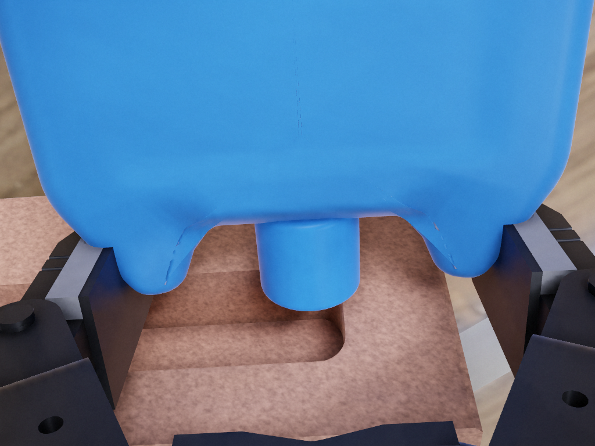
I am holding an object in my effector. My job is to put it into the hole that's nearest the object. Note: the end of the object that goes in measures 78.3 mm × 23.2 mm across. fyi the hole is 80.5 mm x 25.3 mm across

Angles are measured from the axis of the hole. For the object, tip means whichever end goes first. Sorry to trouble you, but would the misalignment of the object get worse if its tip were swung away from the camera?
No
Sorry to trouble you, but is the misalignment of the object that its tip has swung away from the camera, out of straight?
No
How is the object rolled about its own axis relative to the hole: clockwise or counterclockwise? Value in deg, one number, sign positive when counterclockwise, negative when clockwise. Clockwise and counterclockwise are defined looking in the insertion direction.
0.2
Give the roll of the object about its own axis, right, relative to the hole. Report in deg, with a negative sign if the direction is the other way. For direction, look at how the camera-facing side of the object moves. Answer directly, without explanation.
0.2
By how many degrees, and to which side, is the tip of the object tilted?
3.1° to the left
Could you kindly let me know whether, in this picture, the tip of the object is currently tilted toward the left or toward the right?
The tip is tilted toward the left.
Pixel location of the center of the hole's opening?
(149, 320)
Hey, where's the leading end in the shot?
(310, 283)
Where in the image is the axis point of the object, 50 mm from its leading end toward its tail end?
(295, 27)
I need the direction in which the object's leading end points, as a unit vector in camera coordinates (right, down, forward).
[0.06, 0.86, 0.51]
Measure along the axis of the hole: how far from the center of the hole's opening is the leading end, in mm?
9.0 mm
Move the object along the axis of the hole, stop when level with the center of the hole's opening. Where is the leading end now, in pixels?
(313, 312)
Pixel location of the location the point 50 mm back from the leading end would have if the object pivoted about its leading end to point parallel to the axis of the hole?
(291, 52)
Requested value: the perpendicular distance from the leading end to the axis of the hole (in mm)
34.0 mm
